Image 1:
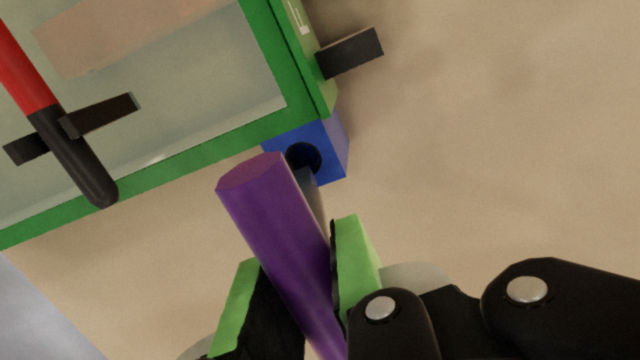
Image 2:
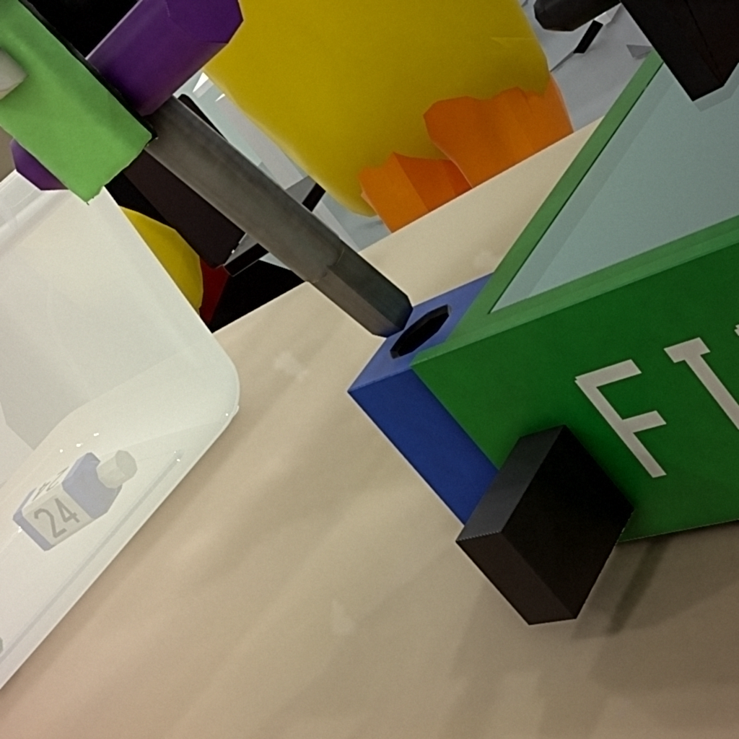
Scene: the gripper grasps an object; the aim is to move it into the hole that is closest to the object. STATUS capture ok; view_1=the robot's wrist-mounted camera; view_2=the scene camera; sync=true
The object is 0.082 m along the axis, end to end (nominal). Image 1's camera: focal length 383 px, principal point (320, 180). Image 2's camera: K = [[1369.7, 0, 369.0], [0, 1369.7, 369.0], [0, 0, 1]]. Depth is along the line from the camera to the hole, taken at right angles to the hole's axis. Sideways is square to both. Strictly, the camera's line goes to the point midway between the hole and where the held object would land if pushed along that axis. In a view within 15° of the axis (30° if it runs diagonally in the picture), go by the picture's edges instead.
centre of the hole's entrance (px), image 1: (302, 159)
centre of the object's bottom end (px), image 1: (303, 174)
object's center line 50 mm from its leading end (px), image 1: (309, 236)
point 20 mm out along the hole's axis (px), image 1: (295, 179)
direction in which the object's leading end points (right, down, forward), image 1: [-0.07, -0.38, 0.92]
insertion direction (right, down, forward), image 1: [0.10, -0.40, 0.91]
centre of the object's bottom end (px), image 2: (400, 323)
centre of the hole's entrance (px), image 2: (420, 331)
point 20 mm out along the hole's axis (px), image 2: (358, 257)
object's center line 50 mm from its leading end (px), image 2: (214, 168)
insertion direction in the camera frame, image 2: [0.63, 0.73, 0.28]
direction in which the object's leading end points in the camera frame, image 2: [0.73, 0.59, 0.34]
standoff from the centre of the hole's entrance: 2.5 mm
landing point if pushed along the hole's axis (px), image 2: (408, 332)
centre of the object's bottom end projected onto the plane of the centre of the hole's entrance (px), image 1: (304, 172)
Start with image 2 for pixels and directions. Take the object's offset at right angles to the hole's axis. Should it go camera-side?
Yes.
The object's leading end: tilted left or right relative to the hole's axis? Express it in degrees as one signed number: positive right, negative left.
+9
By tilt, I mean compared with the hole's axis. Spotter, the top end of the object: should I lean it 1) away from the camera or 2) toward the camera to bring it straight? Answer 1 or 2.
1
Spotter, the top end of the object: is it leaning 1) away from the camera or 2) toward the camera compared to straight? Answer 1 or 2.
2
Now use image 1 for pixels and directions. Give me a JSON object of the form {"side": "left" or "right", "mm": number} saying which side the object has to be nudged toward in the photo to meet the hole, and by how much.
{"side": "left", "mm": 2.5}
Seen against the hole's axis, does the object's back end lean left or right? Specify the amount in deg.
right, 9 degrees
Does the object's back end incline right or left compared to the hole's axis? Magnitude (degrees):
right, 9 degrees
